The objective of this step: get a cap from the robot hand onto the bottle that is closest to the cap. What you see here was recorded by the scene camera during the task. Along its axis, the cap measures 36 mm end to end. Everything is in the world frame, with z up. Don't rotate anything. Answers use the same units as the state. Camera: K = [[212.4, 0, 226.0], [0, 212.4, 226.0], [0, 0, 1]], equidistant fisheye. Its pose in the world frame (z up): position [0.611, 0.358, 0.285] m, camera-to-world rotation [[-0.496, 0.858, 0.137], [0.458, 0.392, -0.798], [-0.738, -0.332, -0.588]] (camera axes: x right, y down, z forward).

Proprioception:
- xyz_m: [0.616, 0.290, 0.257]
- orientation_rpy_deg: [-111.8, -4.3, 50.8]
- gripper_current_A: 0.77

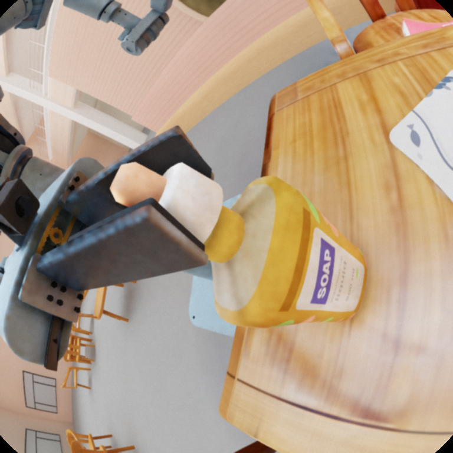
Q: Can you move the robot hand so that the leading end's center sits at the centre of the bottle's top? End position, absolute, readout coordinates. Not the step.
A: [0.620, 0.287, 0.253]
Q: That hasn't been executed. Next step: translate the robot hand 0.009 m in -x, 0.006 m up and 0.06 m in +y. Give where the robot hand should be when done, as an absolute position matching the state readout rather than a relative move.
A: [0.607, 0.350, 0.263]
